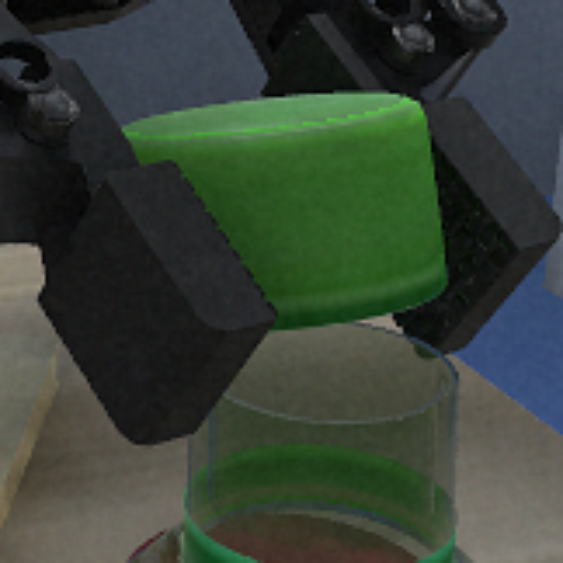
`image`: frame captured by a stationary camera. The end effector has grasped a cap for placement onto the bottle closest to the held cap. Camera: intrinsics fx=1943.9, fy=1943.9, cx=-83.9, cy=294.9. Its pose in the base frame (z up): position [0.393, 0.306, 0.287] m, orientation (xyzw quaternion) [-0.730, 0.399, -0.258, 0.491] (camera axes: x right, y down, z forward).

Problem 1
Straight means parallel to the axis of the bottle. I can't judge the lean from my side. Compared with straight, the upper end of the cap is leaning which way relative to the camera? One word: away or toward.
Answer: away

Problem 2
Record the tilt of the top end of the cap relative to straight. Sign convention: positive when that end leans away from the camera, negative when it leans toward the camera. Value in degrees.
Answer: 10.9°

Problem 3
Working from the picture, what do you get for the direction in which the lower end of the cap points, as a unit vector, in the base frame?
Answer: [-0.12, -0.21, -0.97]

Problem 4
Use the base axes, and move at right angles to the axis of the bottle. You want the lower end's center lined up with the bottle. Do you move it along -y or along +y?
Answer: -y

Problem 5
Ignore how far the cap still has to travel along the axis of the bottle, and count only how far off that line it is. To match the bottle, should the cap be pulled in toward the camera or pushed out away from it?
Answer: Pulled in

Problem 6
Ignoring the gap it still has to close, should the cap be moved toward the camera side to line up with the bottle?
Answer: Yes

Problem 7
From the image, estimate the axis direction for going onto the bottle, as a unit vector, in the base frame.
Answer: [0.00, 0.00, -1.00]

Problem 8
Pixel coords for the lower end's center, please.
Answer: (284, 297)

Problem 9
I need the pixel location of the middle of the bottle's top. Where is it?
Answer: (324, 369)

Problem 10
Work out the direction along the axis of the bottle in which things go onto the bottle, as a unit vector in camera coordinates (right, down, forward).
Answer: [0.01, 0.92, 0.38]

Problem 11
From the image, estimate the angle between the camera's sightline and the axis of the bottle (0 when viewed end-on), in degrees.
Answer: 65.6

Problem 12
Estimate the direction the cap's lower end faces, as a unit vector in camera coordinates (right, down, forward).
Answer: [0.12, 0.98, 0.18]

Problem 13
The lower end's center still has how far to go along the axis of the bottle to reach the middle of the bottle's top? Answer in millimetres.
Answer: 6 mm

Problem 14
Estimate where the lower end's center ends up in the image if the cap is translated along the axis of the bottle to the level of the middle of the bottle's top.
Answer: (281, 351)

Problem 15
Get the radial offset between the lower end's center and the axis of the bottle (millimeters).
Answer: 5

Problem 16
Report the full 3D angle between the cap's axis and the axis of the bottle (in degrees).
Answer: 13.9
